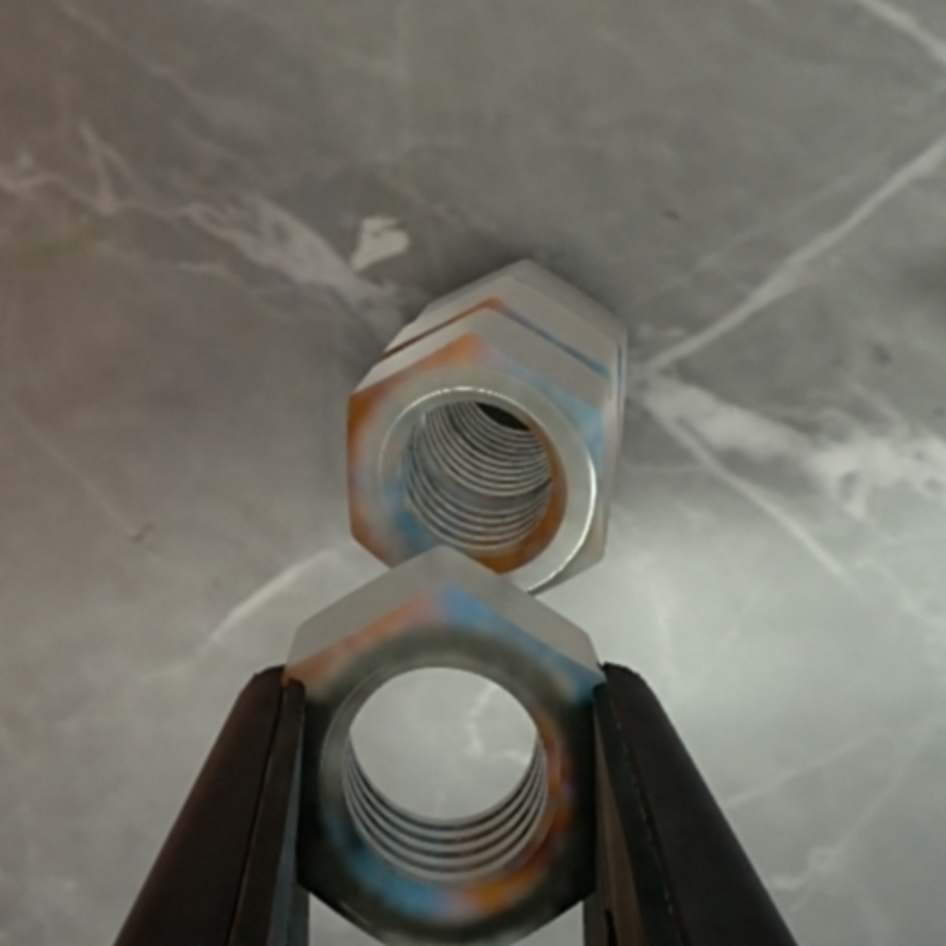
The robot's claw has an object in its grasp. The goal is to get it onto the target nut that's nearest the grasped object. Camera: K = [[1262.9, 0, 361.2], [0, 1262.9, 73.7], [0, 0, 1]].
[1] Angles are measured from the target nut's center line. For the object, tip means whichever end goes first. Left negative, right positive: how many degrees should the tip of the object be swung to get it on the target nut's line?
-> 7.6°
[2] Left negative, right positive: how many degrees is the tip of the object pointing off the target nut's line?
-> -7.6°
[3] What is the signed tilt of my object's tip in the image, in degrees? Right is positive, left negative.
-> -7.6°
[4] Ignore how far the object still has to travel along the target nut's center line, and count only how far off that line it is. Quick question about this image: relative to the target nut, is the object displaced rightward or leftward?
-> It's displaced rightward.
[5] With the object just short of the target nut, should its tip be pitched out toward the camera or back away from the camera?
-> Out toward the camera
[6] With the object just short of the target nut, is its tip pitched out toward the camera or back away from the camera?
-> Back away from the camera
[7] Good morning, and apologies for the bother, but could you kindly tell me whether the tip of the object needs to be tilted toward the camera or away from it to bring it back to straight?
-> Toward
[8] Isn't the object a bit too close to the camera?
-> No
